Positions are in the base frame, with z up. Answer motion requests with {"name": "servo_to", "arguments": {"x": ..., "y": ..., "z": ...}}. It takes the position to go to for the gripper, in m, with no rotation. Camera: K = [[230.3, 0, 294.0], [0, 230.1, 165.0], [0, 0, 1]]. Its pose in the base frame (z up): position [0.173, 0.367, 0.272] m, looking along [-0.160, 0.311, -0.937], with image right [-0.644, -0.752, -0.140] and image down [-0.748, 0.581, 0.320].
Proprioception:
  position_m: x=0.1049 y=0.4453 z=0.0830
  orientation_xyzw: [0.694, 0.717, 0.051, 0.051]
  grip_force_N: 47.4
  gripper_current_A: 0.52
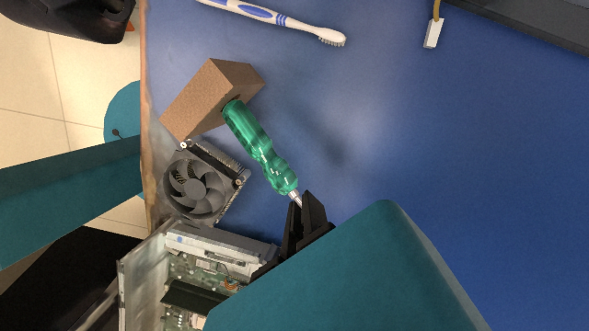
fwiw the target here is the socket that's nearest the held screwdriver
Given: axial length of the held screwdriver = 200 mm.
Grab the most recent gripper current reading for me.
0.52 A

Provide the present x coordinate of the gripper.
0.1049 m
